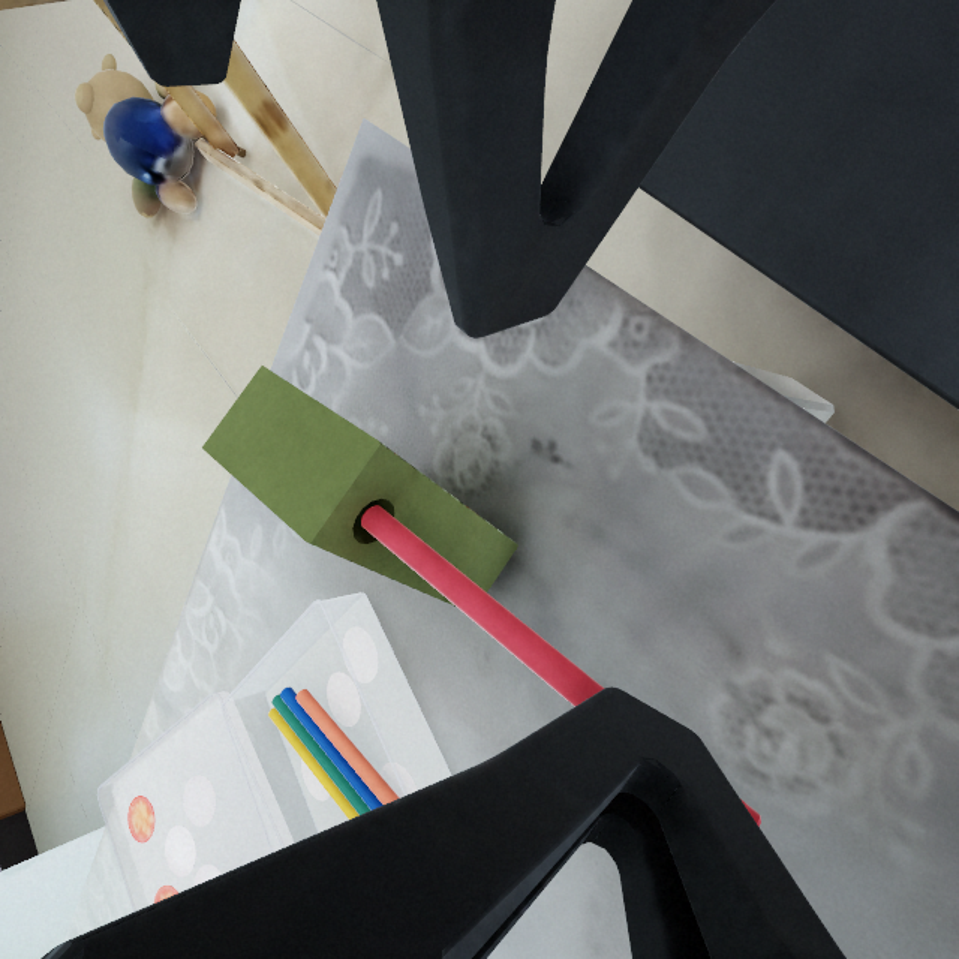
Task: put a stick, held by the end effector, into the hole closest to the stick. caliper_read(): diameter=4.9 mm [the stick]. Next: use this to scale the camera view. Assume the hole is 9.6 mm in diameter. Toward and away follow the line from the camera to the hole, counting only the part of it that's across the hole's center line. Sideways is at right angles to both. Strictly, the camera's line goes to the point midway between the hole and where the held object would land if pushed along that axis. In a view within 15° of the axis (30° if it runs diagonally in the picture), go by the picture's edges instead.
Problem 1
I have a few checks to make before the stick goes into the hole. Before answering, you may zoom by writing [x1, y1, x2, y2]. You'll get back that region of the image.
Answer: [270, 430, 480, 640]
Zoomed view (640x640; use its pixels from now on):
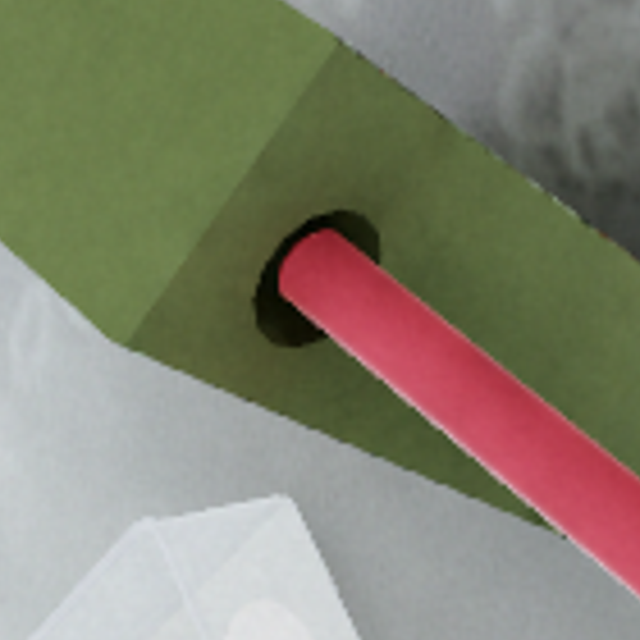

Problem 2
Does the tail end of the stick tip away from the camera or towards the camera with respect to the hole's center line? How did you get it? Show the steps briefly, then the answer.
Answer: If it were straight, the stick would be seen about 49° from end-on
It's seen about 59° from end-on
Its tail end leans 59 - 49 = 10° away from the camera, so its leading end points towards the camera
Final answer: away

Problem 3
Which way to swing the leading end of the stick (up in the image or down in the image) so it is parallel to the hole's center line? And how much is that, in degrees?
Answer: 2° down
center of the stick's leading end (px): [305, 260]
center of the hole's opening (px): [319, 279]
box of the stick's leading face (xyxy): [273, 225, 335, 294]
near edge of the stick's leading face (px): [287, 246]
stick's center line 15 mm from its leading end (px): [482, 406]
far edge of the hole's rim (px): [358, 309]
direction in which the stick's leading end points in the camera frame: [-0.74, -0.52, 0.43]

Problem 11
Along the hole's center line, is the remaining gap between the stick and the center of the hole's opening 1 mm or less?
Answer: yes
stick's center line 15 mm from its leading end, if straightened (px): [469, 386]
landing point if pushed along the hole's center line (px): [298, 255]
